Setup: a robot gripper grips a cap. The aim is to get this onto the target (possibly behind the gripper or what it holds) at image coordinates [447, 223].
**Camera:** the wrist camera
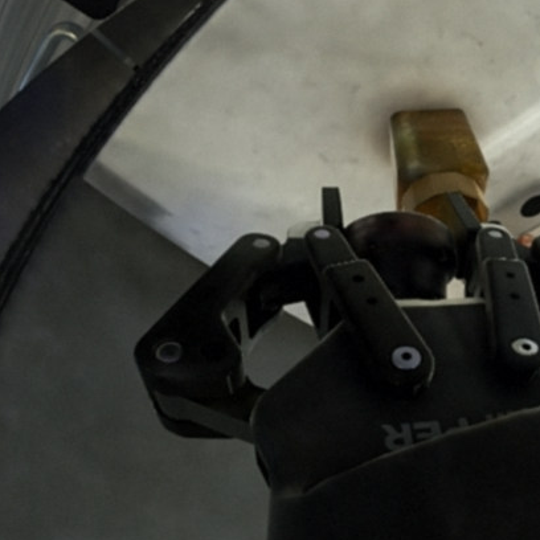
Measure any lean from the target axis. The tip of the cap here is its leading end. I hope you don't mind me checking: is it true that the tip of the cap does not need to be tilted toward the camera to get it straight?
Yes
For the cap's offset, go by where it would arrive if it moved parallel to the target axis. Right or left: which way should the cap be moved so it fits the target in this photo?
right
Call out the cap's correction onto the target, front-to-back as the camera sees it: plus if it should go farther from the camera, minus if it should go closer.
+16.5 mm
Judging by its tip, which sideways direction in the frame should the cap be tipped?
Left
